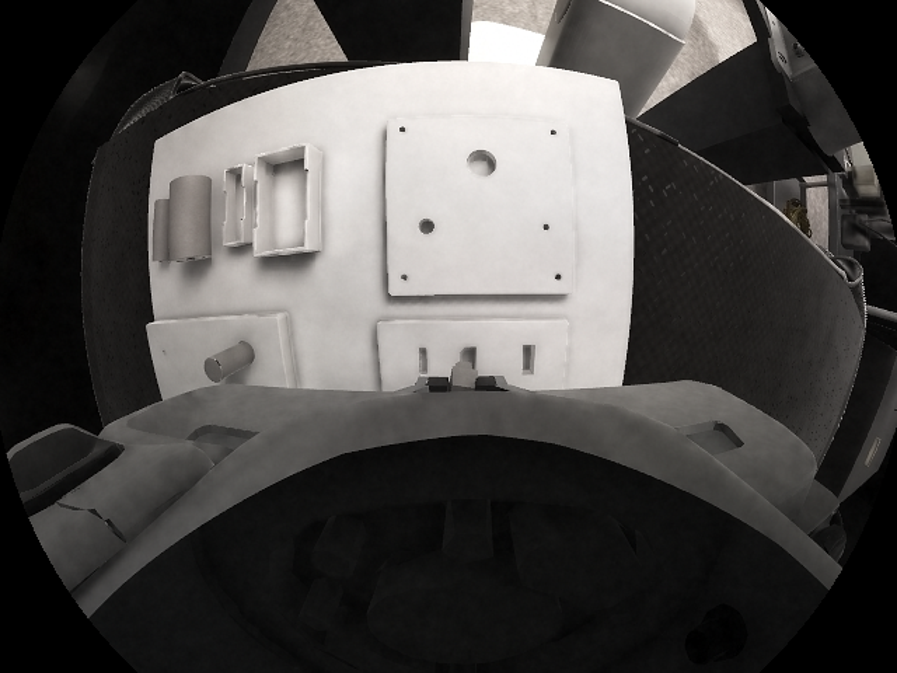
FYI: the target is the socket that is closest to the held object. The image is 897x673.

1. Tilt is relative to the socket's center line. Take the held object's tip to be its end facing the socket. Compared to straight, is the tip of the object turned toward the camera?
Yes
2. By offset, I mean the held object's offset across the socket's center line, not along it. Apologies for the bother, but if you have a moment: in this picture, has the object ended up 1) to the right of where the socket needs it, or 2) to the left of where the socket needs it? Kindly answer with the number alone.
2
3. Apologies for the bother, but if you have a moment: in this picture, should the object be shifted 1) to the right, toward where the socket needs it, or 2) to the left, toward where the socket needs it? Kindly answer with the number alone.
1
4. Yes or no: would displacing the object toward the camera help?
No
